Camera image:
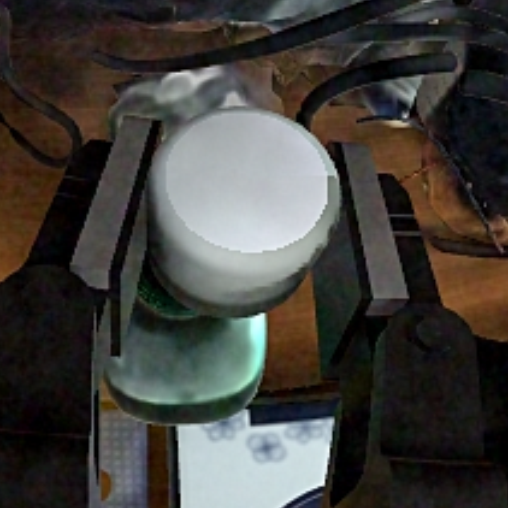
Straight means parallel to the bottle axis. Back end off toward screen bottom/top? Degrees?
Toward screen top, 10°
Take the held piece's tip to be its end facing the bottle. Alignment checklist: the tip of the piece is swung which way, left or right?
left
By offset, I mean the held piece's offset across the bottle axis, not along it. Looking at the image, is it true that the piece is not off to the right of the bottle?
No
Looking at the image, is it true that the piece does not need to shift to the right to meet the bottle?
Yes
